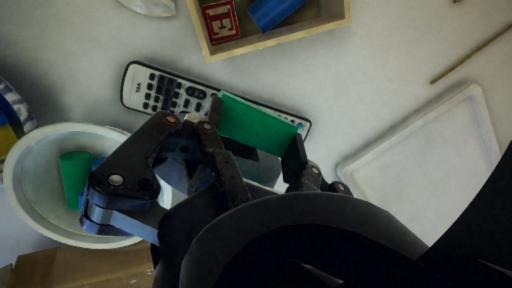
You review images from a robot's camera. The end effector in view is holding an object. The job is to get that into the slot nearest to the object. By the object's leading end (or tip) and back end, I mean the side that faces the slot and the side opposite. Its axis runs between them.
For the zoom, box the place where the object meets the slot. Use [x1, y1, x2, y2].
[110, 50, 320, 260]
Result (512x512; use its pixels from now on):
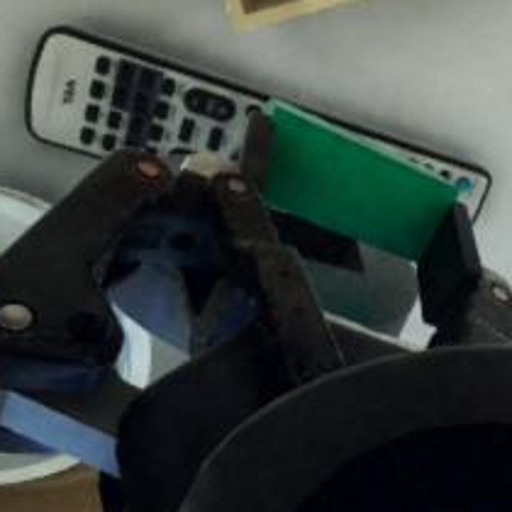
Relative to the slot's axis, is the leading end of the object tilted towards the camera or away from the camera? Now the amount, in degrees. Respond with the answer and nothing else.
10 deg towards
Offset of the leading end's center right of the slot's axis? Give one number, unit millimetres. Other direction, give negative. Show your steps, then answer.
Leading end at (328,219), slot at (271,227)
Gap along the axis ≈ 13.3 mm
Pushed straight in, it lands at (313,255)
Its miss has a component of 49.5 px right
Scale that way ≈ 3.08 px/mm
Offset = 49.5 / 3.08 = 16.1 mm
=> 16.1
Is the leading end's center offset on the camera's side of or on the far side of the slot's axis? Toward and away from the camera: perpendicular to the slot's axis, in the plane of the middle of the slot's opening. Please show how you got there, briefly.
Leading end at (328,219), slot at (271,227)
Gap along the axis ≈ 13.3 mm
Pushed straight in, it lands at (313,255)
Its miss has a component of 11.6 px towards the camera
Scale that way ≈ 1.3 px/mm
Offset = 11.6 / 1.3 = 8.9 mm
=> camera's side
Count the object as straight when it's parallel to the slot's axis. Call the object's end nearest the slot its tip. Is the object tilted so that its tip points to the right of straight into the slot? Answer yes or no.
no
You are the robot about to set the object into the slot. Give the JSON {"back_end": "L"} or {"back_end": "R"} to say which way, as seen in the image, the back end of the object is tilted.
{"back_end": "R"}
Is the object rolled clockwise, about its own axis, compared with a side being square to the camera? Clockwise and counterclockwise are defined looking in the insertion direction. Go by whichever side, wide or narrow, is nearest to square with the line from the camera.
no
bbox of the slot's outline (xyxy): [168, 181, 366, 275]
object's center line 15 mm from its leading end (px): (348,177)
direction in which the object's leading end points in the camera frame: [-0.43, 0.88, 0.21]
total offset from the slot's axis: 18.4 mm
